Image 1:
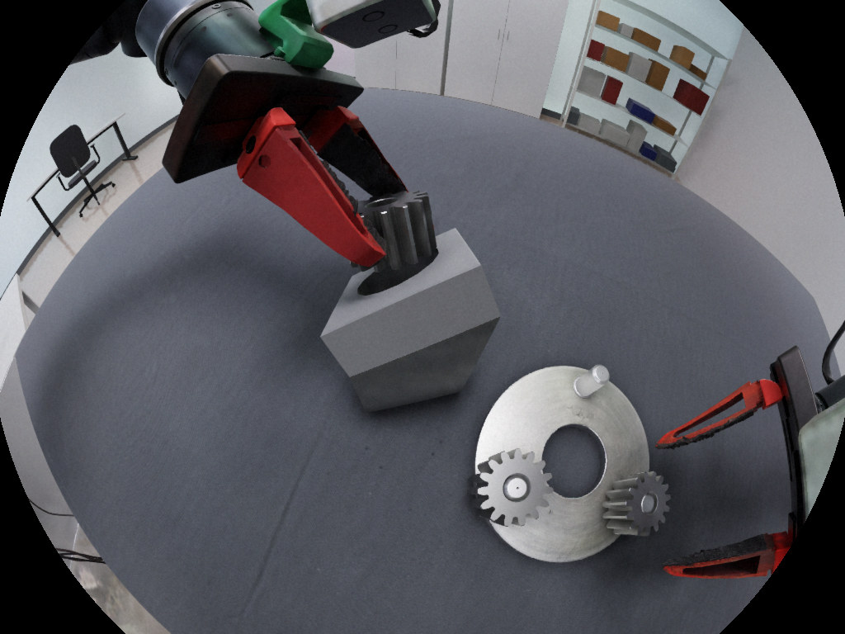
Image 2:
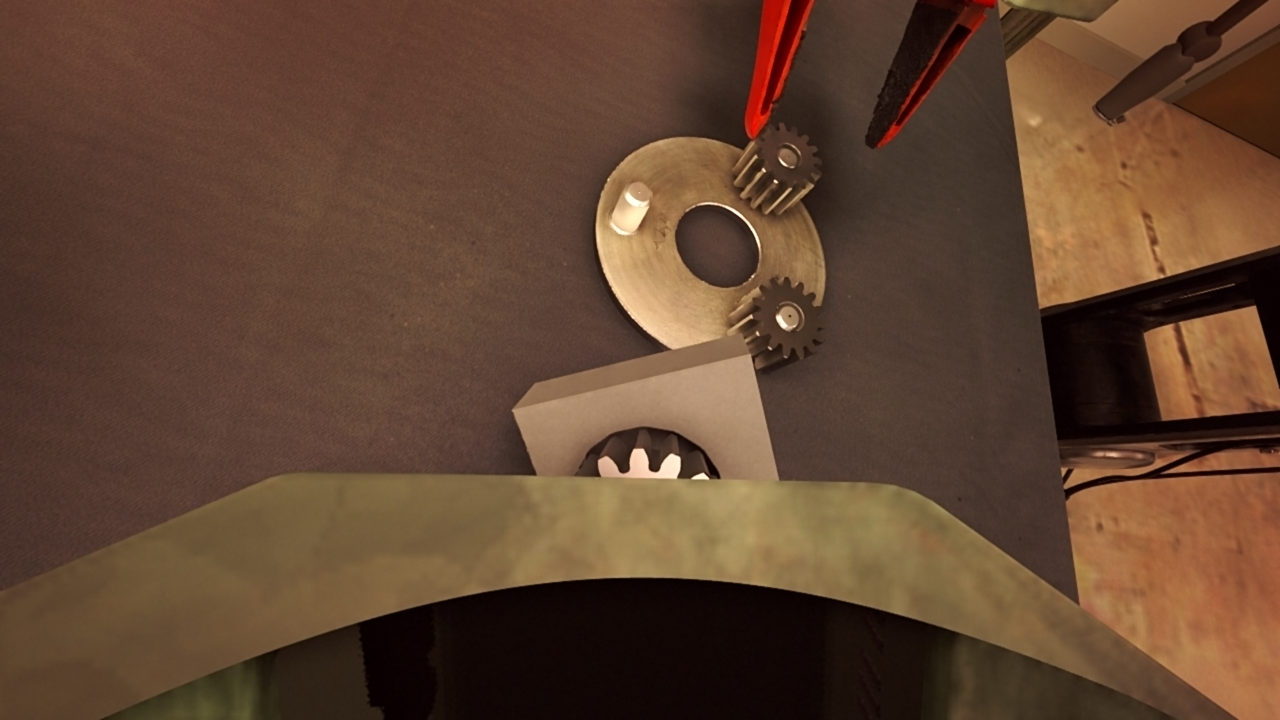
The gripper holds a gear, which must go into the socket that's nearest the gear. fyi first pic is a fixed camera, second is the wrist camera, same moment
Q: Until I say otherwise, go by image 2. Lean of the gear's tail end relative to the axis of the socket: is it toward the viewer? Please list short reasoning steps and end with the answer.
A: If it were straight, the gear would be seen about 34° from end-on
It's seen about 18° from end-on
Its tail end leans 34 - 18 = 16° toward the viewer, so its leading end points away from the viewer
Answer: Yes

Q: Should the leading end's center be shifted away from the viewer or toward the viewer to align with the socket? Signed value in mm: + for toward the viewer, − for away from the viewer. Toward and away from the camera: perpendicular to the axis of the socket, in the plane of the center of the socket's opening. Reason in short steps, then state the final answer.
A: Image 2: leading end at (646, 504), socket at (648, 494)
Image 1: leading end at (393, 252), socket at (396, 269)
Let g be the gap along the axis, d the offset away from image 2's camera, and s the offset to the right in image 2
s ≈ 0.0 mm
In image 2 it looks 2.6 mm out along the axis: 0.55 g + 0.84 d = 2.6
In image 1 it looks 8.2 mm out along the axis: 0.97 g + 0.15 d - 0.22 s = 8.2
Solving: g = 8.9 mm, d = -2.7 mm
Answer: -2.7

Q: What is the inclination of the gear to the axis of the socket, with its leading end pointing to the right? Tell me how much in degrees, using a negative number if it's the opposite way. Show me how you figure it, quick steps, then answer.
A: Leading end at (646, 504)
10 mm back along its center line: (645, 516)
If it were straight, that would be at (643, 526)
The difference has a component of 0.3 px to the right
At about 3.81 px/mm, that's 0.3 / 3.81 = 0.1 mm
Its tail end leans asin(0.1 / 10) = 1° that way, so its leading end points to the left
Answer: -1
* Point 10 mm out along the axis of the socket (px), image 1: (387, 252)
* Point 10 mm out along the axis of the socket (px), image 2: (645, 514)
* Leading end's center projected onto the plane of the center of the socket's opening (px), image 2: (649, 486)
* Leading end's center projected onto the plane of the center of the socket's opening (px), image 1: (401, 268)

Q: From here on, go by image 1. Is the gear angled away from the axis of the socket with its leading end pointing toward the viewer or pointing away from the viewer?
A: Away

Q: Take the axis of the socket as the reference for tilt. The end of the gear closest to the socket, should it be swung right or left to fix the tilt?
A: It should be swung right.

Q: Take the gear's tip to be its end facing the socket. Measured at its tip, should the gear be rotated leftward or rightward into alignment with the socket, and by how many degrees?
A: Rightward, 14°

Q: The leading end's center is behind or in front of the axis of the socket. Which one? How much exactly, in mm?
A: In front, 1.5 mm
